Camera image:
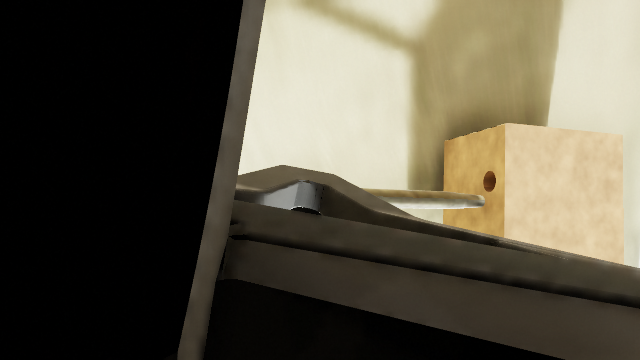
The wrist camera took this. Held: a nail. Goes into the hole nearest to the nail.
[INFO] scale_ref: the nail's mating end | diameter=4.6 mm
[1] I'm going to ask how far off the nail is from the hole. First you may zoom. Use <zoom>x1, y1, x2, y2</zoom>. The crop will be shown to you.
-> <zoom>370, 150, 540, 320</zoom>
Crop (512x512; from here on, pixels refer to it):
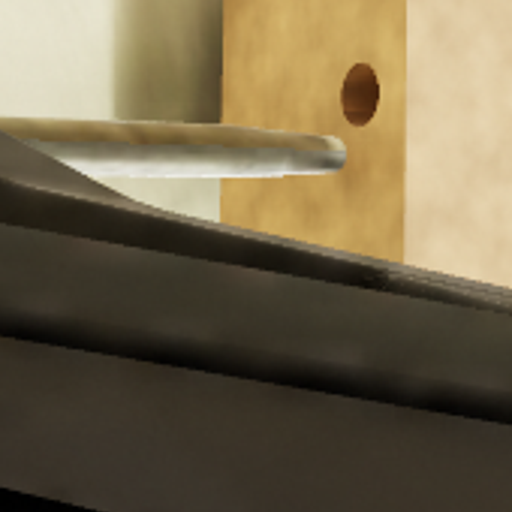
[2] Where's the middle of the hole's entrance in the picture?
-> (359, 94)
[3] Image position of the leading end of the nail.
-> (333, 154)
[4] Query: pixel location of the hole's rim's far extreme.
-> (340, 94)
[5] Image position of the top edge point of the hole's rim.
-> (361, 62)
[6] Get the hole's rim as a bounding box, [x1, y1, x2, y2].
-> [340, 62, 379, 127]
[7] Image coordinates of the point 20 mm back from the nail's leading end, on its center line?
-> (153, 149)
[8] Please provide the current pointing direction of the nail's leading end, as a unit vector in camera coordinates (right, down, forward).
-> [0.90, 0.04, 0.42]
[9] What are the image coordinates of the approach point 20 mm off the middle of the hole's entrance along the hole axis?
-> (155, 81)
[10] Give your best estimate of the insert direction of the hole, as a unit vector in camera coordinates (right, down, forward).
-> [0.97, 0.06, 0.25]
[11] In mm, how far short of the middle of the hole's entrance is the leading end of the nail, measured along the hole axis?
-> 0.7 mm
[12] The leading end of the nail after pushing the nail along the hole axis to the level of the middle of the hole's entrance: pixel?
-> (340, 155)
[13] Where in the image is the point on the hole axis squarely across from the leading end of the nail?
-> (352, 94)
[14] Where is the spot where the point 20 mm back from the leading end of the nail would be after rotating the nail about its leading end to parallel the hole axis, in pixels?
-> (131, 143)
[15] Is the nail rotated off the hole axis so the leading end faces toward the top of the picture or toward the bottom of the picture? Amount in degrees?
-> 0.8 degrees up
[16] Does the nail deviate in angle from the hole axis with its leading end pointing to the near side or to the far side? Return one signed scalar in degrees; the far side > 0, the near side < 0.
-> 10.4
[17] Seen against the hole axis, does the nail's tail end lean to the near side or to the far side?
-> near side
